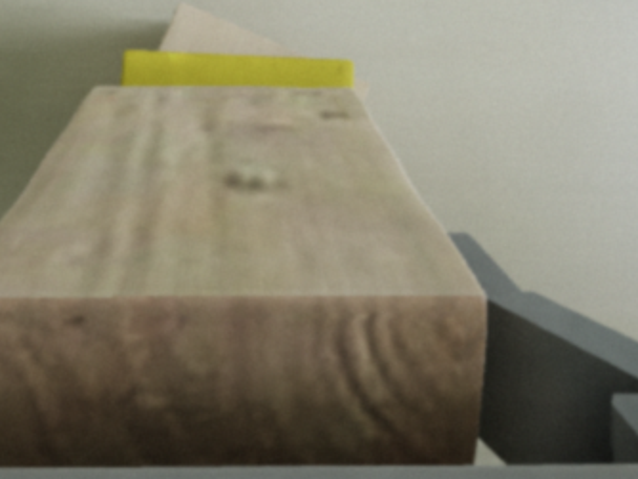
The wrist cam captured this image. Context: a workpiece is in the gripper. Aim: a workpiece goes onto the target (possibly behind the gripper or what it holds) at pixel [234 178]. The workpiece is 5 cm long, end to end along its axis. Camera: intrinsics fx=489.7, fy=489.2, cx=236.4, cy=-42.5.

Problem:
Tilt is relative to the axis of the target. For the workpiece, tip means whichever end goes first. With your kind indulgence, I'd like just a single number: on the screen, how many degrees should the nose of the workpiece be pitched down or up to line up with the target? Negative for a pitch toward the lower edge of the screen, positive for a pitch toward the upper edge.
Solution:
-21°
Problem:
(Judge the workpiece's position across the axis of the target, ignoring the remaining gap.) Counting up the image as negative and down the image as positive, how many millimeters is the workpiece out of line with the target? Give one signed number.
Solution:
+0.9 mm
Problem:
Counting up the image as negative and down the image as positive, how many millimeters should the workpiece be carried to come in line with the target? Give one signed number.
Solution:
-0.9 mm
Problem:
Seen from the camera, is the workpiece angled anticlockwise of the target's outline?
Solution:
Yes
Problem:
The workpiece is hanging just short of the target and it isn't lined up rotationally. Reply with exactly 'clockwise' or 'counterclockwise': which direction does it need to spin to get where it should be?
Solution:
clockwise
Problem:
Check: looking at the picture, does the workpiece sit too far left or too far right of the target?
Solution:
Too far left
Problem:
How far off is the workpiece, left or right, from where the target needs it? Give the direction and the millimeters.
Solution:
2.7 mm left
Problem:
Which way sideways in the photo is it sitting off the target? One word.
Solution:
left
